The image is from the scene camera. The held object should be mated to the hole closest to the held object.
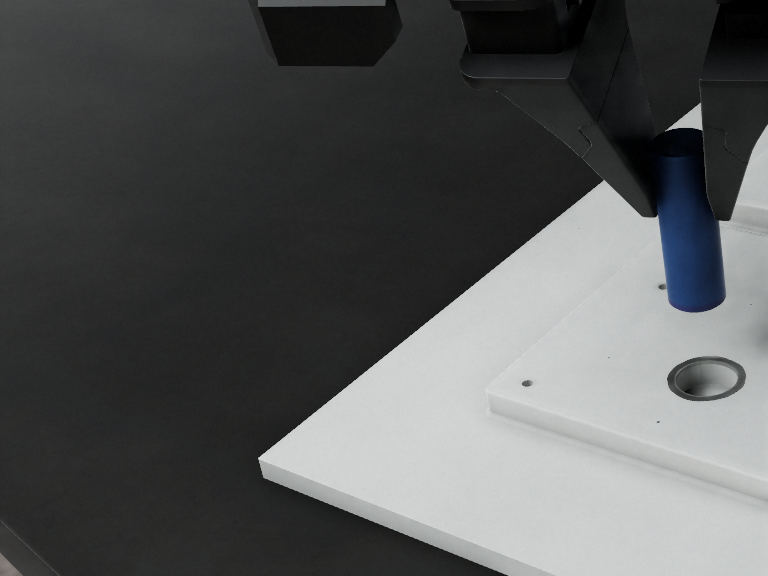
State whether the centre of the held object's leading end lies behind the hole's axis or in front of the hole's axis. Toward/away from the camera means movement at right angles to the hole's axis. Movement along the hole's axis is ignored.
Behind
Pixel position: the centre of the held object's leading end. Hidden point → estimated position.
(697,297)
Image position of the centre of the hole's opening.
(706,378)
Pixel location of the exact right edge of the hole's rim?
(737,376)
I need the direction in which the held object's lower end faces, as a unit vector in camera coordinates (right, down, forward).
[0.18, 0.84, 0.52]
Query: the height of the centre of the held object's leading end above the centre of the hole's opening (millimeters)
22
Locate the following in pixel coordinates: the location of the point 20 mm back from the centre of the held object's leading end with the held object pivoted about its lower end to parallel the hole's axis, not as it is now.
(691,235)
